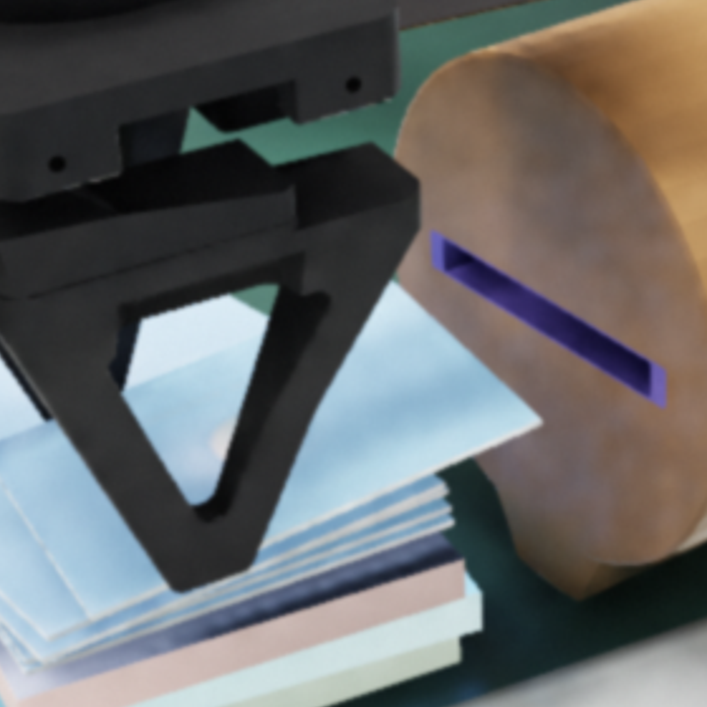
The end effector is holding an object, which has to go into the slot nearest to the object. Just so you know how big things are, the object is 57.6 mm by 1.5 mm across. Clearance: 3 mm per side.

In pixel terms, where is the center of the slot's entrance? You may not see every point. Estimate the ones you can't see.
[541, 314]
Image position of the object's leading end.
[464, 348]
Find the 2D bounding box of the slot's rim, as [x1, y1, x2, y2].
[442, 237, 651, 398]
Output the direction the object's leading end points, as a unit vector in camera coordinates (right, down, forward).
[0.88, -0.36, 0.32]
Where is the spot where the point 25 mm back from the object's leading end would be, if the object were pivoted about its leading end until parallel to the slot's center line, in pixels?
[352, 392]
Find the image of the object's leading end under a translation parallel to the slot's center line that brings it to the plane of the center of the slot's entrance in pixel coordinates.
[542, 318]
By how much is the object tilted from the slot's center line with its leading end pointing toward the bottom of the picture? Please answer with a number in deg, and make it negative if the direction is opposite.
-1
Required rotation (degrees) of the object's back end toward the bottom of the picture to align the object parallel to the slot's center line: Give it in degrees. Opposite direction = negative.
-1
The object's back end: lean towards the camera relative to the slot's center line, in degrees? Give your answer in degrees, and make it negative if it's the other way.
-11
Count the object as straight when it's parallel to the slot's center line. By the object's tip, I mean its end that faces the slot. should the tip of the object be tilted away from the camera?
yes
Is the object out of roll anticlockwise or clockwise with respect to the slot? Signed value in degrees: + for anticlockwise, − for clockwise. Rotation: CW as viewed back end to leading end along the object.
-1
